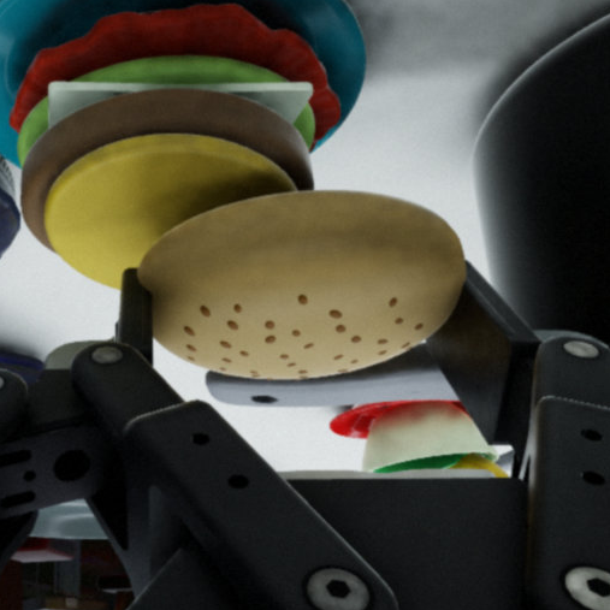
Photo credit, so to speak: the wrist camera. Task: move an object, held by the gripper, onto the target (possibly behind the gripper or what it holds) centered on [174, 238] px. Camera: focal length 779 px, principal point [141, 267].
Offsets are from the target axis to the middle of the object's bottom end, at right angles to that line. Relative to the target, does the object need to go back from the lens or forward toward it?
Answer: Back from the lens, 5.4 mm.

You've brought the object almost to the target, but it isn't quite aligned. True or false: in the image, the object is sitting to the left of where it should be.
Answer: False

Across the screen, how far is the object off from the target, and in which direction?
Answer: 25.4 mm to the right
